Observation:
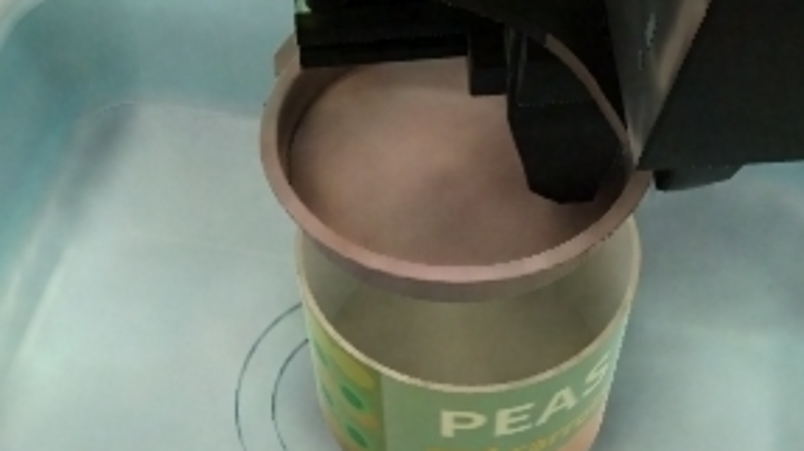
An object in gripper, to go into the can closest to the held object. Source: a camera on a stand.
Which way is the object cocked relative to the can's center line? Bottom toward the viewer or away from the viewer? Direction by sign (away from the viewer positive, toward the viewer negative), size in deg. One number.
-4
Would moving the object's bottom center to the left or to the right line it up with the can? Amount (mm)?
Right, 2.5 mm
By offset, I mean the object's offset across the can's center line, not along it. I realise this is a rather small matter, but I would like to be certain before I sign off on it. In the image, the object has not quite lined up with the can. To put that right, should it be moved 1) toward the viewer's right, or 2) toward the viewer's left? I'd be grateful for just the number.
1
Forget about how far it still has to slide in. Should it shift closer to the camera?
Yes
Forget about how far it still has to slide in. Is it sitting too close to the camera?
No
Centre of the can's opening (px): [462, 240]
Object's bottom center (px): [450, 166]
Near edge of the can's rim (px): [459, 387]
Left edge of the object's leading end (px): [284, 161]
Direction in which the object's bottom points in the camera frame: [0.14, 0.65, 0.75]
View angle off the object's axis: 42 degrees
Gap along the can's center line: 17.5 mm
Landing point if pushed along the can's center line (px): [449, 222]
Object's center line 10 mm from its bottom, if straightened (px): [451, 130]
